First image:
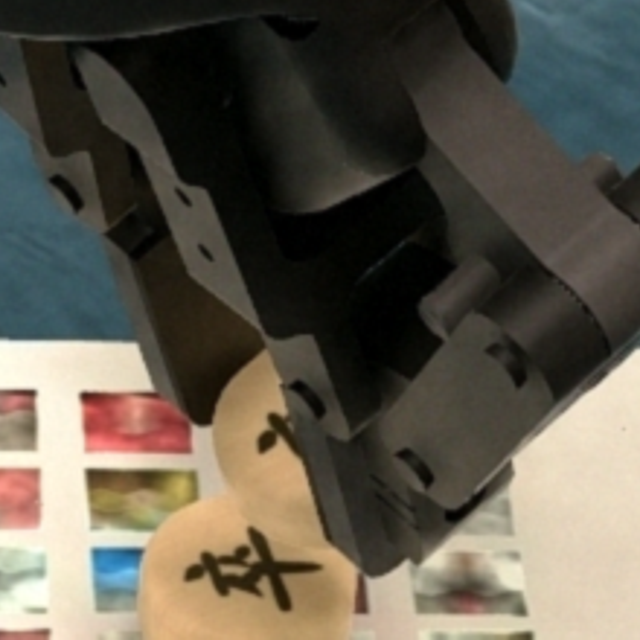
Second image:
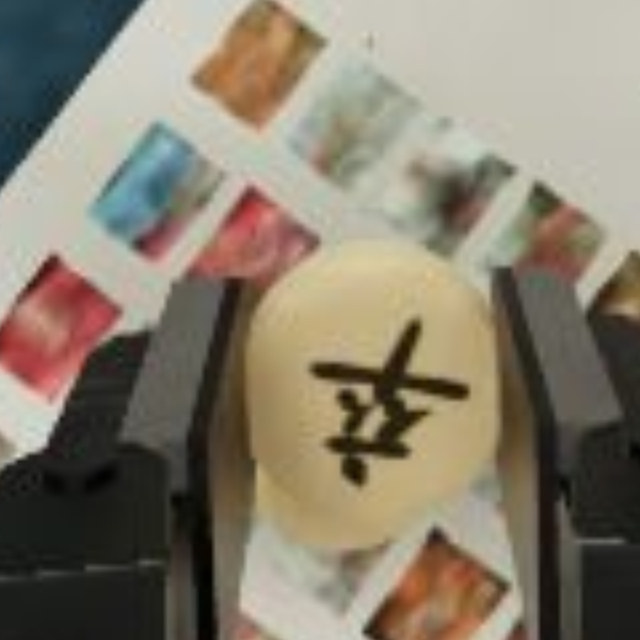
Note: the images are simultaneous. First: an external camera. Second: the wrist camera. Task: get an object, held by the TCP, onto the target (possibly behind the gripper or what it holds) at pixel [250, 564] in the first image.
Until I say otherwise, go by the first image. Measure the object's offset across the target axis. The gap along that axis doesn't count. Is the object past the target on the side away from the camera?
Yes

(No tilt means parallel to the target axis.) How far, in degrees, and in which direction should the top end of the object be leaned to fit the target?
12° to the right

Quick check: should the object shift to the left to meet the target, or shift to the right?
It should shift to the left.

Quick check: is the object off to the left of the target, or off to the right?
It's off to the right.

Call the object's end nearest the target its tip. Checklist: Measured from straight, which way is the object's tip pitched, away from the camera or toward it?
The tip is pitched 13° away from the camera.

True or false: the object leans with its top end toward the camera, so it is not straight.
True

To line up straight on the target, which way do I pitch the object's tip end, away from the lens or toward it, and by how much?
Toward the lens, 13°
